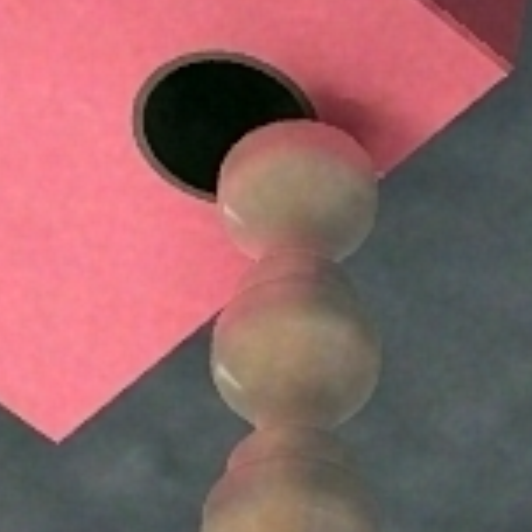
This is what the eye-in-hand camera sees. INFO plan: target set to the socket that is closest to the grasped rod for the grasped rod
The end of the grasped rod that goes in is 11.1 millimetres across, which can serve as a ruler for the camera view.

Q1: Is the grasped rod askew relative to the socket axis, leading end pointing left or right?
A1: left
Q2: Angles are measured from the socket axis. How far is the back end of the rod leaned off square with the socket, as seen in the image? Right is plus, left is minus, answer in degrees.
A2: 8°
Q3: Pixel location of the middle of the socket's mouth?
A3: (225, 129)
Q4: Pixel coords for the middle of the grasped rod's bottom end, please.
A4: (298, 174)
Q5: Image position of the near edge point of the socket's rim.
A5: (243, 63)
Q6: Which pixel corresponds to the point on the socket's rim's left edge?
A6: (143, 106)
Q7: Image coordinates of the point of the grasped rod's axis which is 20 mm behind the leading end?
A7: (293, 375)
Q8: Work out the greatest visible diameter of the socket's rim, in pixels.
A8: 170
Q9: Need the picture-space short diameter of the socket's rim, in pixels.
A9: 133
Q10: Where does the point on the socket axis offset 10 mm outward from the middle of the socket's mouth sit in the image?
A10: (199, 218)
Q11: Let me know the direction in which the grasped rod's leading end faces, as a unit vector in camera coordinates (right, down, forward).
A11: [0.00, -0.69, 0.72]
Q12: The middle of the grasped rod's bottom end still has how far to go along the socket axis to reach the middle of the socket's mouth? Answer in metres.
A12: 0.004 m
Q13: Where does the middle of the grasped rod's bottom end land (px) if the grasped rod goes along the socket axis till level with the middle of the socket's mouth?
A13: (306, 142)
